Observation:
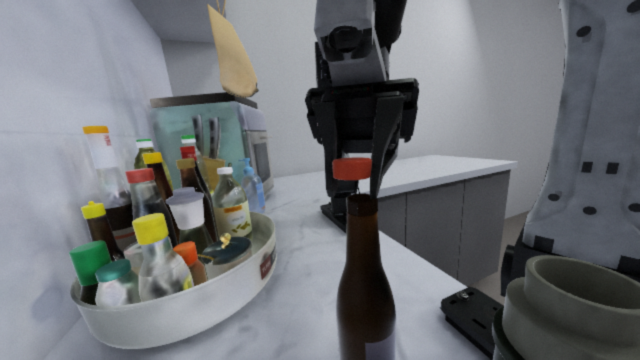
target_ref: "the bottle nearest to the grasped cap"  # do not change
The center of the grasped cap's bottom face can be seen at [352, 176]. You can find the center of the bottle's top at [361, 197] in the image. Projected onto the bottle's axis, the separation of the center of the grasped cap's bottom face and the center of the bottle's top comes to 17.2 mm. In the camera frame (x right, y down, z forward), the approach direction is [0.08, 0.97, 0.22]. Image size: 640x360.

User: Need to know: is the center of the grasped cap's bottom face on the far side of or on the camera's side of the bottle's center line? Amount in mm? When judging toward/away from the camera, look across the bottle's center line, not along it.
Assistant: Can't tell exactly from this view: probably between 1.0 mm to the camera's side and 10.0 mm to the far side. I'd look again from closer, or from another side.
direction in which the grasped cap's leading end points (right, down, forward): [0.06, 0.98, 0.19]
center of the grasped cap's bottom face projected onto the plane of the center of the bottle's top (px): [353, 197]
